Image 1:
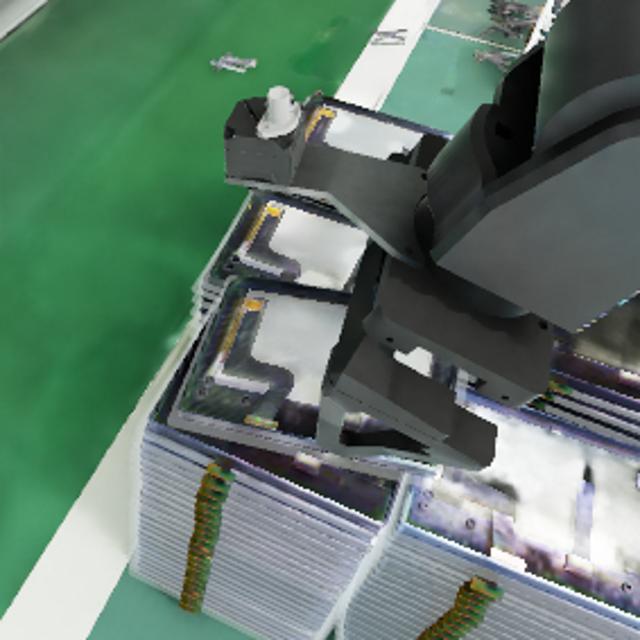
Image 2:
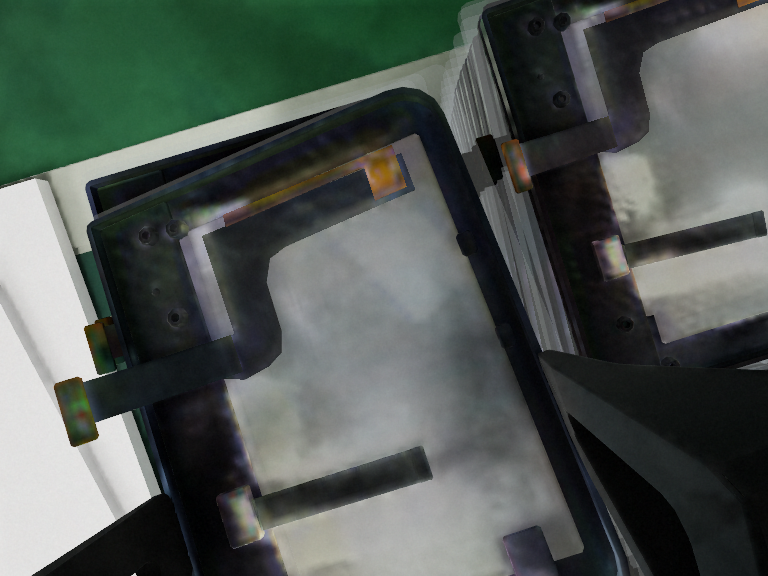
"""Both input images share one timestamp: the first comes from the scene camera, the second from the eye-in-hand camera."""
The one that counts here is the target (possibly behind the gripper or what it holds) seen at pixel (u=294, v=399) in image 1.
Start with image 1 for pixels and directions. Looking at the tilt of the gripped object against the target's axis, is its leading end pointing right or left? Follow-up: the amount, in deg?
10° right
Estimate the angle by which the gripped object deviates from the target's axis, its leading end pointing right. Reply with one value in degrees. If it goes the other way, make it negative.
10
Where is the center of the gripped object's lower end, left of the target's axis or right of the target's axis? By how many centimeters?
1.00 cm right
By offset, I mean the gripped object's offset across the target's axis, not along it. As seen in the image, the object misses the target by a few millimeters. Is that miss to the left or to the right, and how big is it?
To the right, 10.0 mm
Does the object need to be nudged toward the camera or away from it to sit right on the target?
Toward it
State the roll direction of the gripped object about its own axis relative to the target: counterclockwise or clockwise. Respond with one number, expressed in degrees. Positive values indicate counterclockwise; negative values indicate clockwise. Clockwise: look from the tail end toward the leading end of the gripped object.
6
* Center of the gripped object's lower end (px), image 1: (324, 369)
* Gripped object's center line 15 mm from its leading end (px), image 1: (323, 351)
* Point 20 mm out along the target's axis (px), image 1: (300, 376)
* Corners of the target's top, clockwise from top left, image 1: (221, 295), (436, 379), (386, 528), (145, 420)
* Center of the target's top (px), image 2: (304, 354)
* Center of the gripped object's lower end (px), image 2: (343, 391)
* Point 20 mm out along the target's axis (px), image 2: (288, 369)
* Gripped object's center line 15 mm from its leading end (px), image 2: (326, 398)
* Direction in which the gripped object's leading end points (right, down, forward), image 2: [0.17, 0.09, 0.98]
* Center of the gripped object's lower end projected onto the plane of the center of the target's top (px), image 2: (351, 375)
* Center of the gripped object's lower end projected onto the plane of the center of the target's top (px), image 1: (318, 390)
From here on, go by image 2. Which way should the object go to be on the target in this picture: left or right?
left
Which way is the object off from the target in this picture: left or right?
right
